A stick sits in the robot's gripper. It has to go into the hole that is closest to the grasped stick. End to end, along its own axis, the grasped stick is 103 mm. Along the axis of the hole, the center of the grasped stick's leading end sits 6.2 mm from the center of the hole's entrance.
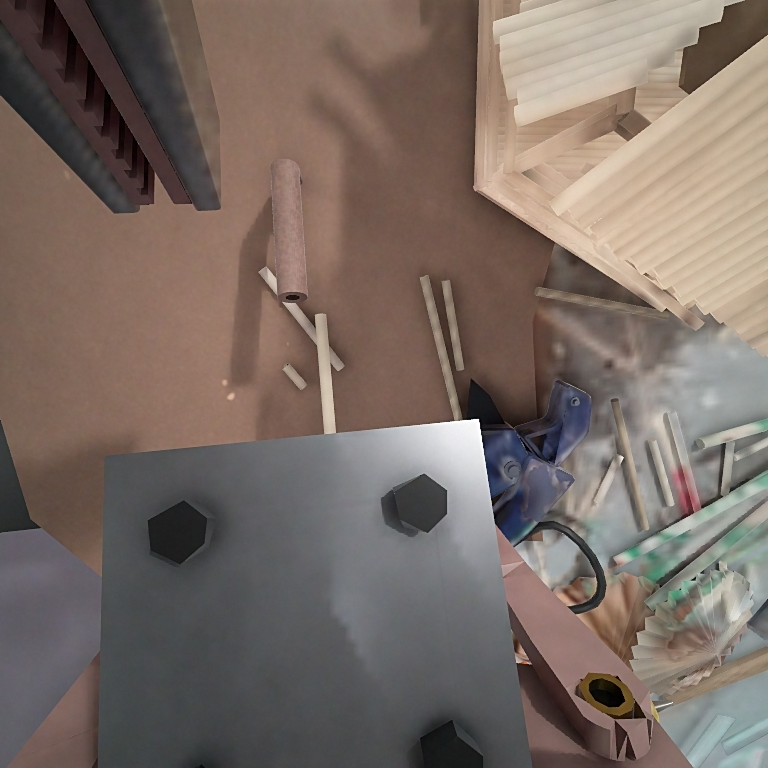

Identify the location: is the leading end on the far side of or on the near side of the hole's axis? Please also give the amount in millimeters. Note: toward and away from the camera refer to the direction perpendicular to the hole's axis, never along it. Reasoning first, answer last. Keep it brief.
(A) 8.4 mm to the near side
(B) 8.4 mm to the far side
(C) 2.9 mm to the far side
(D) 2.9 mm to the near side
Leading end at [320, 315], hole at [292, 297]
Gap along the axis ≈ 6.2 mm
Pushed straight in, it lands at [319, 299]
Its miss has a component of 3.0 px to the far side
Scale that way ≈ 1.03 px/mm
Offset = 3.0 / 1.03 = 2.9 mm
Final answer: C

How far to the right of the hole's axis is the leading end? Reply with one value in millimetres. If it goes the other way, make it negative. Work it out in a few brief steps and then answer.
Leading end at [320, 315], hole at [292, 297]
Gap along the axis ≈ 6.2 mm
Pushed straight in, it lands at [319, 299]
Its miss has a component of 26.6 px right
Scale that way ≈ 2.7 px/mm
Offset = 26.6 / 2.7 = 9.9 mm
Final answer: 9.9

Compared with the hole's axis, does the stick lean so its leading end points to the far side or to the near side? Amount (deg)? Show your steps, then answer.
If it were straight, the stick would be seen about 70° from end-on
It's seen about 74° from end-on
Its rear end leans 74 - 70 = 4° to the far side, so its leading end points to the near side
Final answer: near side, 4°

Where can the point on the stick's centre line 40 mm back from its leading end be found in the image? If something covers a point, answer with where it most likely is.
[329, 421]

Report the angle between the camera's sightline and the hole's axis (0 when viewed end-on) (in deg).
68°

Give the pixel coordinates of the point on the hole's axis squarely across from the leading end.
[293, 313]

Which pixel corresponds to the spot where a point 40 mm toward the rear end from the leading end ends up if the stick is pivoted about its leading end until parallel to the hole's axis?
[328, 420]
